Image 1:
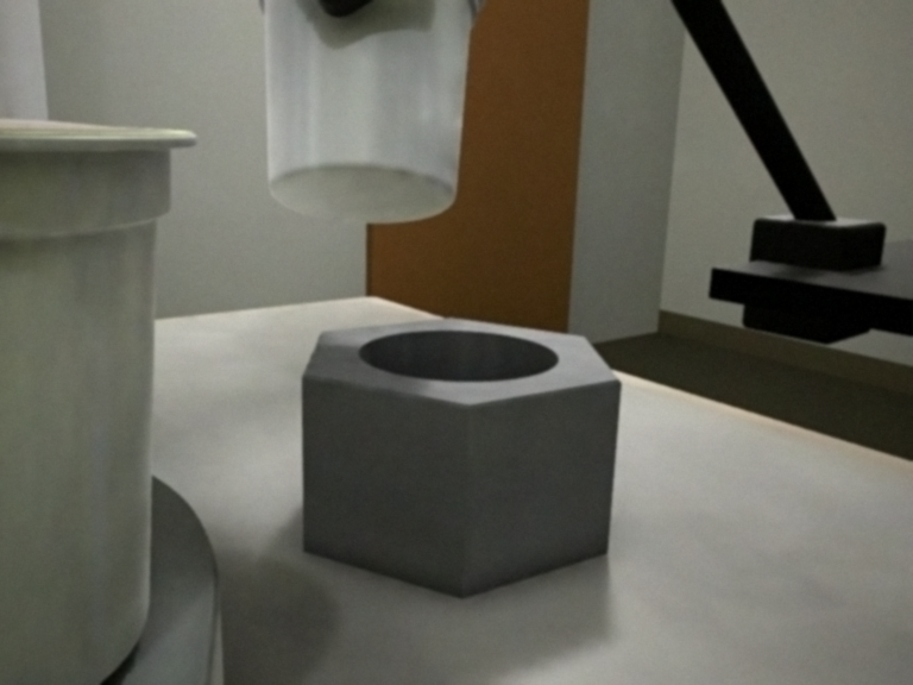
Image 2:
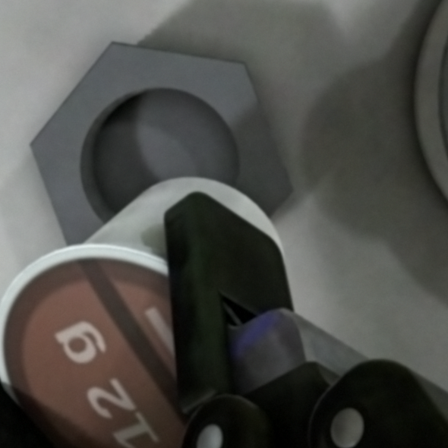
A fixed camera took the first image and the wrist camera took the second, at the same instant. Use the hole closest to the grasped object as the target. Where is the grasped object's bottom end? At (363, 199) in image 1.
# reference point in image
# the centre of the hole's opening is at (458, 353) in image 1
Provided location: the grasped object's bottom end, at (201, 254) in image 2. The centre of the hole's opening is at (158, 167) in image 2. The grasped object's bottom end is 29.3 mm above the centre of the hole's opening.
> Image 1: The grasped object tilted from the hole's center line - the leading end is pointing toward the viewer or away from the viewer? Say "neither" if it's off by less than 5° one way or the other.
Toward
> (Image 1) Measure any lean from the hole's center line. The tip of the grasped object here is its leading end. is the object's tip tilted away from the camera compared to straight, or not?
no
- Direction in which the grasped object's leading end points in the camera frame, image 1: [-0.02, 0.99, -0.15]
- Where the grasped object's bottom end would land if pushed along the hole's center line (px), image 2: (206, 233)
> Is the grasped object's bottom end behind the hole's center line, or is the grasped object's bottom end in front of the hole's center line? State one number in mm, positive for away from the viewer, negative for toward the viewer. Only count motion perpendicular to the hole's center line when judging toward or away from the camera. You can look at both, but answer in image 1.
5.1
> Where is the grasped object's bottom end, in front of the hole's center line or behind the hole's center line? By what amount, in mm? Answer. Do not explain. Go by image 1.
Behind, 5.1 mm
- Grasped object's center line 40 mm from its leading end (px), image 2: (134, 360)
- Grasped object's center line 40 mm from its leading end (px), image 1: (369, 7)
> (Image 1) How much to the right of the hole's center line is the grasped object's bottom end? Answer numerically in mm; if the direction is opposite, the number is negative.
-19.4
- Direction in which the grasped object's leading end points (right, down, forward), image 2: [0.37, -0.31, 0.88]
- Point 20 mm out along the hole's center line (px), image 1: (462, 253)
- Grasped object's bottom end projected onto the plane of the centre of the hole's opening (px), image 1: (362, 345)
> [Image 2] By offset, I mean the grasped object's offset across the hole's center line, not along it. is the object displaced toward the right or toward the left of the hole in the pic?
toward the right
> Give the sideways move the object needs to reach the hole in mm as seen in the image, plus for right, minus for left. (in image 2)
-11.7 mm
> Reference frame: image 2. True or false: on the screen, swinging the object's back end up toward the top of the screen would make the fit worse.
False
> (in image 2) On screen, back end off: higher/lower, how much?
Lower, 17°
